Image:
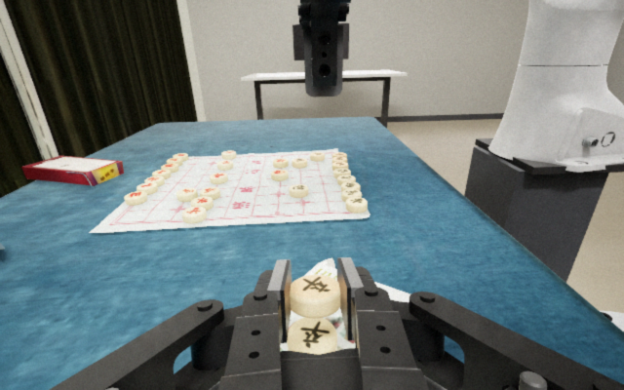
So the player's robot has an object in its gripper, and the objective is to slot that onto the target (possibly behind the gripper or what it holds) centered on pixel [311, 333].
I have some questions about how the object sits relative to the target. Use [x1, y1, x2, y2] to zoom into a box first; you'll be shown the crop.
[230, 250, 350, 370]
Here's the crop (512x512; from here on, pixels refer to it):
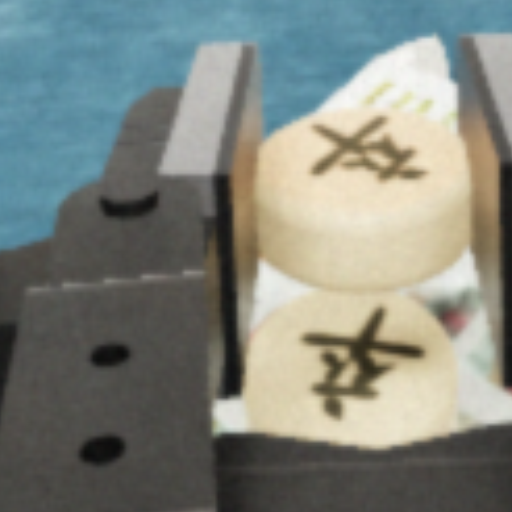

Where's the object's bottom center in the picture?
[364, 233]

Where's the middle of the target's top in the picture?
[349, 359]

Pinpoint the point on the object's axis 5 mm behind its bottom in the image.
[363, 193]

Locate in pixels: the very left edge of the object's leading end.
[253, 237]

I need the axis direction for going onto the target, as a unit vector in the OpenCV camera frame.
[0.03, 0.91, 0.41]

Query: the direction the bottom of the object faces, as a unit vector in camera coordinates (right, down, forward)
[0.03, 0.97, 0.22]

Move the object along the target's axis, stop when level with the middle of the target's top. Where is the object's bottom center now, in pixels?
[367, 343]

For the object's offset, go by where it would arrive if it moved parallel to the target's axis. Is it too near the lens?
No

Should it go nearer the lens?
Yes

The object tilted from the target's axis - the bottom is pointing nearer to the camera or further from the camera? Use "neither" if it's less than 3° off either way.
Nearer

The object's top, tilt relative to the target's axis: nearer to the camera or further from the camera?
Further
